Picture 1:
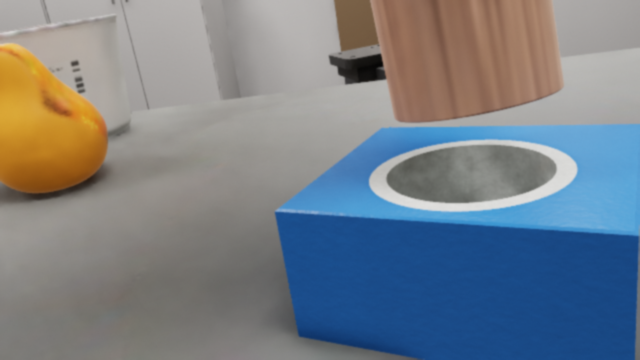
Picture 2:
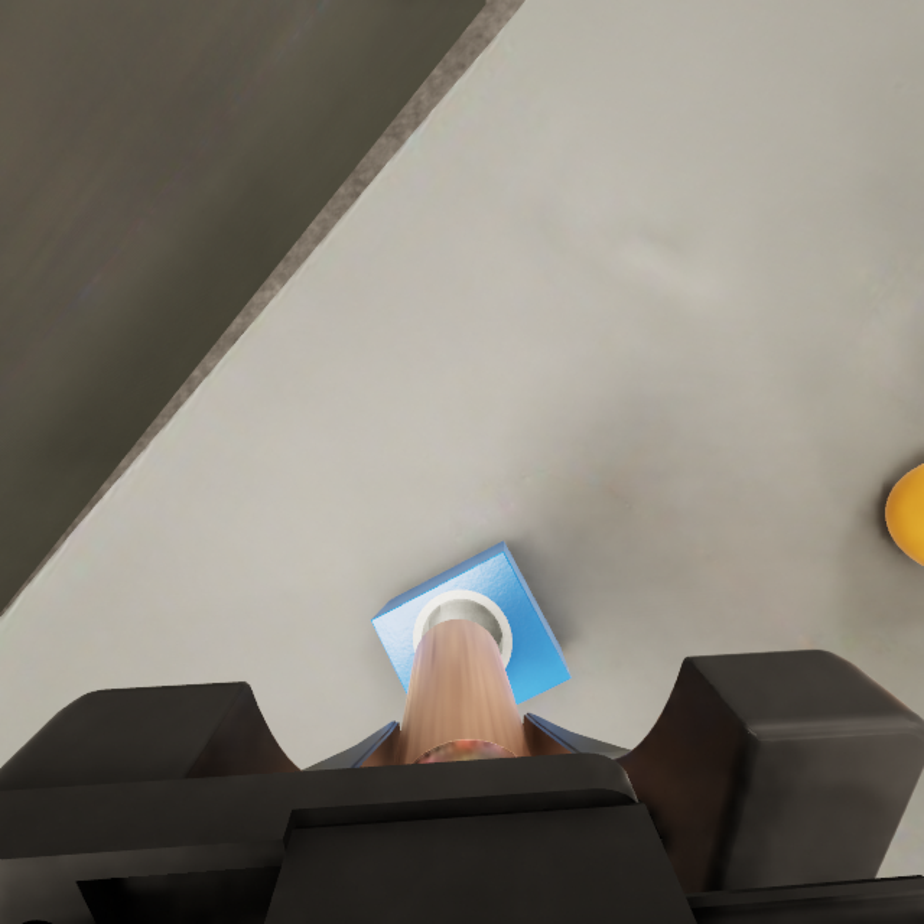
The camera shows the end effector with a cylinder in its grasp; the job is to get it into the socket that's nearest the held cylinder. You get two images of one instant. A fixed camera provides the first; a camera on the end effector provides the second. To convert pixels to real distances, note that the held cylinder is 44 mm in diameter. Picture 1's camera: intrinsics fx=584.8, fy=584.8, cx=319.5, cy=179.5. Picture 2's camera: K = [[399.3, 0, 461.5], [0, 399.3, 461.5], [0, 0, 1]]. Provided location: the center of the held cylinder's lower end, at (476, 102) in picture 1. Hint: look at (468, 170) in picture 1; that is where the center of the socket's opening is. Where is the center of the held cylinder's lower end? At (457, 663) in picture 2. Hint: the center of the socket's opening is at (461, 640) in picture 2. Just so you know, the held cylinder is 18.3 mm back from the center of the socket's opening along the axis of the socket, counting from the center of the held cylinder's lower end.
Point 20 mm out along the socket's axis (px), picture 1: (463, 99)
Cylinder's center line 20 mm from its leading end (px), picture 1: (462, 26)
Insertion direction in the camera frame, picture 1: [0.15, 0.93, 0.33]
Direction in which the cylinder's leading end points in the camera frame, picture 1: [0.23, 0.95, 0.22]
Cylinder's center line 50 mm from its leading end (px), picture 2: (461, 722)
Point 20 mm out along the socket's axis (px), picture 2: (457, 656)
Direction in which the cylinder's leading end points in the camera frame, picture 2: [-0.04, 0.05, 1.00]
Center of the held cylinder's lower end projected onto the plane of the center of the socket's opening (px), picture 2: (460, 648)
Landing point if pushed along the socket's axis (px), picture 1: (480, 166)
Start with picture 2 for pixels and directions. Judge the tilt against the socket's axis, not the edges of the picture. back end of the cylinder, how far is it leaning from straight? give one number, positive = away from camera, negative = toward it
-2°
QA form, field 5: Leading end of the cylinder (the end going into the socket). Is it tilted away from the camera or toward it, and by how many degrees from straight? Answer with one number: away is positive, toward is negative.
2°
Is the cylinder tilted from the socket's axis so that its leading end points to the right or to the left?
Left
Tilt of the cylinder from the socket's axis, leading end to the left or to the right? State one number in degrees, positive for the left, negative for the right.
8
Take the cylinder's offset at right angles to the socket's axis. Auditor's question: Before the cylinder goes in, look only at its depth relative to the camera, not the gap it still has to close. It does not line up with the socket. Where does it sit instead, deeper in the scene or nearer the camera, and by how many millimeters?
Deeper in the scene, 4.1 mm
